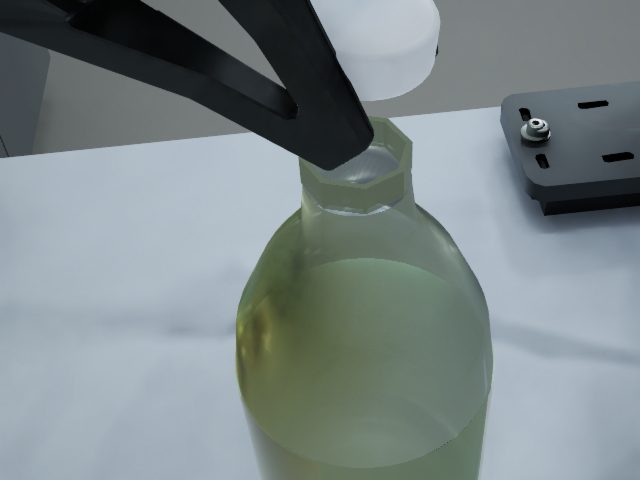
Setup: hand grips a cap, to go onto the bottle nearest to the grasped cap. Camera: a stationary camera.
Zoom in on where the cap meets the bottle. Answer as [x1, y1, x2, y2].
[190, 0, 470, 280]
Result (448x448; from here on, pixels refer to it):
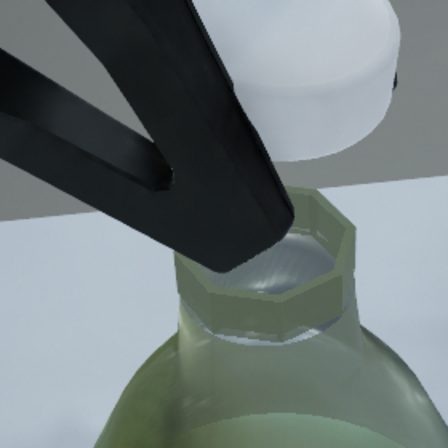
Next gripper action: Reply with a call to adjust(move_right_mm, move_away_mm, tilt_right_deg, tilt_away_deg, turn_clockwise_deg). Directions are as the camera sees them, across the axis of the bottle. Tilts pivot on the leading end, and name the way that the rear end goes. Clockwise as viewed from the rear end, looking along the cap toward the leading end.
adjust(-2.0, -7.4, -5, 3, 0)
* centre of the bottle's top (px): (265, 239)
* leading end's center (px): (274, 89)
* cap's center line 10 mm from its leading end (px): (279, 27)
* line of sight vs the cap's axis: 52 degrees
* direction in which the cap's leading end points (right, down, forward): [-0.03, 0.65, 0.76]
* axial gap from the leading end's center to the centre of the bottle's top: 20.2 mm
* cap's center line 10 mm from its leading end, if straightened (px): (271, 25)
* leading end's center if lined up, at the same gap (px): (260, 123)
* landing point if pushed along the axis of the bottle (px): (278, 205)
